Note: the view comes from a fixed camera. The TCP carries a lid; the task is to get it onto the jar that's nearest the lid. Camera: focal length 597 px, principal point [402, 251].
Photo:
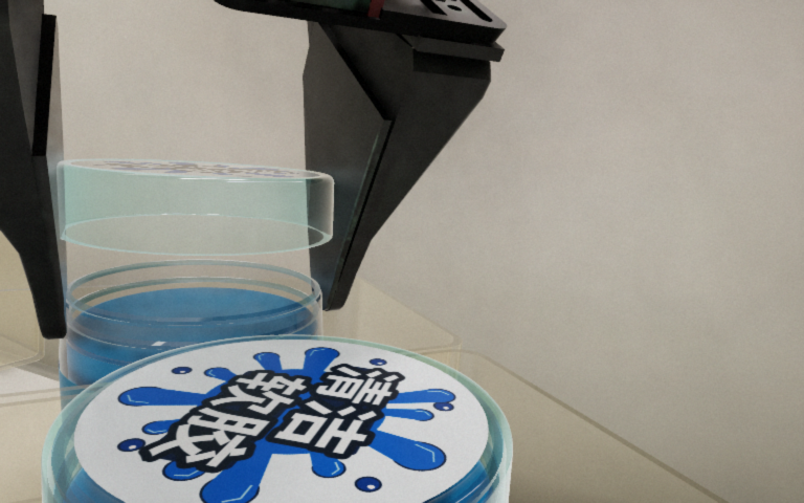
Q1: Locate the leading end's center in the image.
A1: [202, 231]
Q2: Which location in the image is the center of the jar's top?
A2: [200, 283]
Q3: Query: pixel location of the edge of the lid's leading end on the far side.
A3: [202, 214]
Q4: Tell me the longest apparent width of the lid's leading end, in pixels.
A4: 279 px
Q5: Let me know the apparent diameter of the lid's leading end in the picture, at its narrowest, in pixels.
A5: 42 px
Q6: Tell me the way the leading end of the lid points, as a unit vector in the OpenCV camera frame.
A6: [-0.07, 0.98, 0.17]
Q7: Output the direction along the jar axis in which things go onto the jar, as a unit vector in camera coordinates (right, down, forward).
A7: [-0.07, 0.98, 0.19]
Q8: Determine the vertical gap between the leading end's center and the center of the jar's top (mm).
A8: 14.5 mm
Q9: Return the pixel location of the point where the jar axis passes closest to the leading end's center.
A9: [200, 229]
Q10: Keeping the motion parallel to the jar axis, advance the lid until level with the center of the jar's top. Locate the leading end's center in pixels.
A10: [202, 286]
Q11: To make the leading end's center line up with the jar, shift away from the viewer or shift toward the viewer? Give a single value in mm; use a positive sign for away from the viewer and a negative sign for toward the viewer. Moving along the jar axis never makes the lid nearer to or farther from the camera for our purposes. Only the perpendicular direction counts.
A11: 3.1
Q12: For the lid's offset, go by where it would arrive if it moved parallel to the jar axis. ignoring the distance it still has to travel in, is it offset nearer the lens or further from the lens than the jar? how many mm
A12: nearer the lens, 3.1 mm
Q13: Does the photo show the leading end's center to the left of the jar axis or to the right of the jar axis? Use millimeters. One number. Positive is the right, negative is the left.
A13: 0.5
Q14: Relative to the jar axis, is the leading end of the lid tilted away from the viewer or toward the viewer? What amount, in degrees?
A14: Toward, 0.8°
